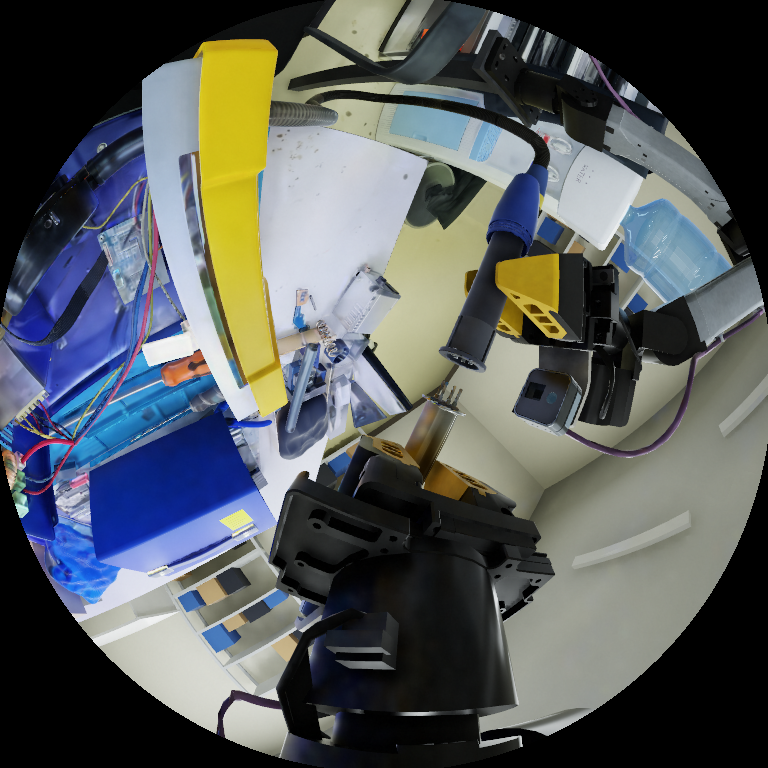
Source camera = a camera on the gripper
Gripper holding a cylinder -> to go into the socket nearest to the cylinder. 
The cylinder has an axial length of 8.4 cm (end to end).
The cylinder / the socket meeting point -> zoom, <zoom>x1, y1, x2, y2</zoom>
<zoom>360, 320, 510, 470</zoom>
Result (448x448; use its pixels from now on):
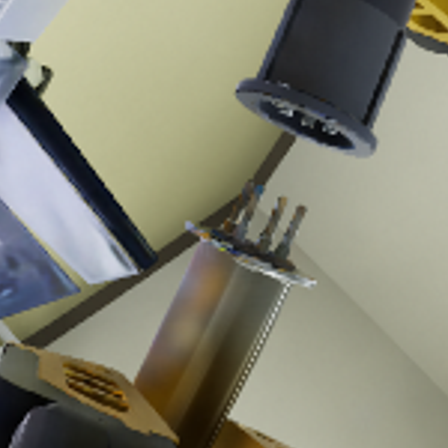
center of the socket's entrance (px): (303, 124)
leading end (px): (278, 193)
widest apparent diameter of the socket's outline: 108 px
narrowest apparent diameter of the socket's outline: 21 px
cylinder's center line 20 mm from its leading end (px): (236, 284)
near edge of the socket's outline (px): (307, 114)
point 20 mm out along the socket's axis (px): (261, 218)
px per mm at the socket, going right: 5.1
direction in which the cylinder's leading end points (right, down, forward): [0.41, -0.91, -0.09]
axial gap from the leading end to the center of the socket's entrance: 13.8 mm
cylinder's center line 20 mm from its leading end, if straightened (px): (236, 285)
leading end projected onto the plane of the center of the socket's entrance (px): (306, 131)
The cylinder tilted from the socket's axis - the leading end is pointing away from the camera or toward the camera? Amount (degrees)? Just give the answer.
5° toward
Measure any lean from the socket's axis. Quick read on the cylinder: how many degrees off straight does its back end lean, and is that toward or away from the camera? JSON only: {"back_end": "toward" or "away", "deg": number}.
{"back_end": "away", "deg": 5}
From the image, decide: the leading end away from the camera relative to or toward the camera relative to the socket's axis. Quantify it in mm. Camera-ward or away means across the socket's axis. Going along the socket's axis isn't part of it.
Unclear from this view: probably between 2.0 mm away and 16.0 mm away. I'd look again from closer, or from another side.
